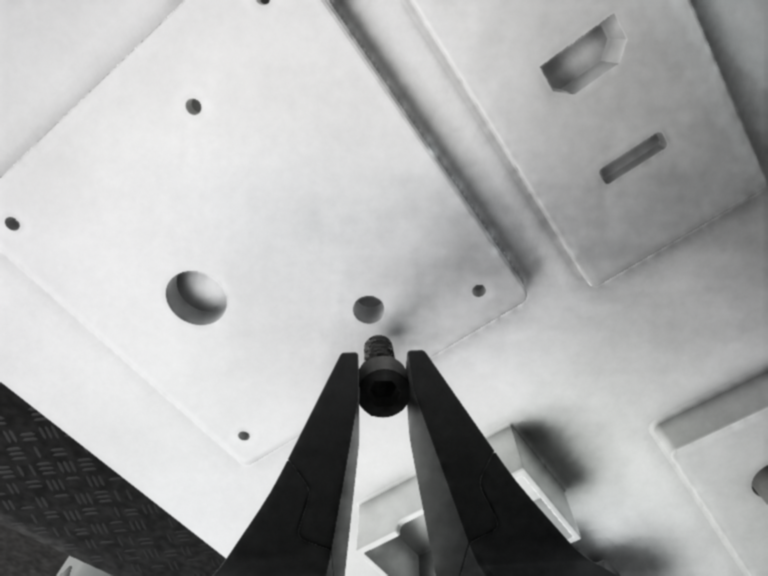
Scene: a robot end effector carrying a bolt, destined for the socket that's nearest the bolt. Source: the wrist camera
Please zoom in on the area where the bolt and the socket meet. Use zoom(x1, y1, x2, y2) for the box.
zoom(280, 250, 470, 440)
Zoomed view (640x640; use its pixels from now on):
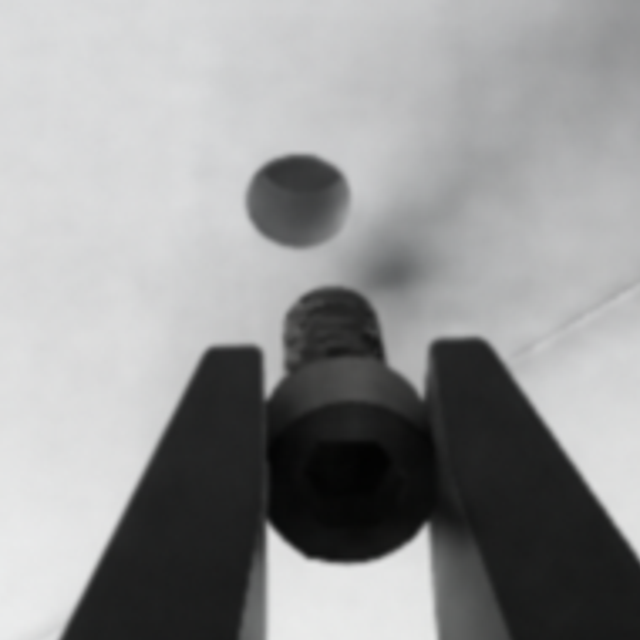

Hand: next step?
Tilt the bolt's tail end 3 degrees left and 10 degrees away from the camera, pivoting on its leading end. Move the bolt 3.2 mm left and 9.0 mm towards the camera. Then push it straight in.
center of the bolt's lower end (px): [330, 329]
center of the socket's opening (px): [299, 202]
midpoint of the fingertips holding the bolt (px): [327, 389]
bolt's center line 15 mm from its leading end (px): [339, 403]
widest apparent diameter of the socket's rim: 105 px
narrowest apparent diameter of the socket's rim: 91 px
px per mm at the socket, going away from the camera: 10.3
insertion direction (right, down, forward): [0.01, -0.44, 0.90]
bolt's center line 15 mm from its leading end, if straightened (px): [326, 434]
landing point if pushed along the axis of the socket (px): [331, 294]
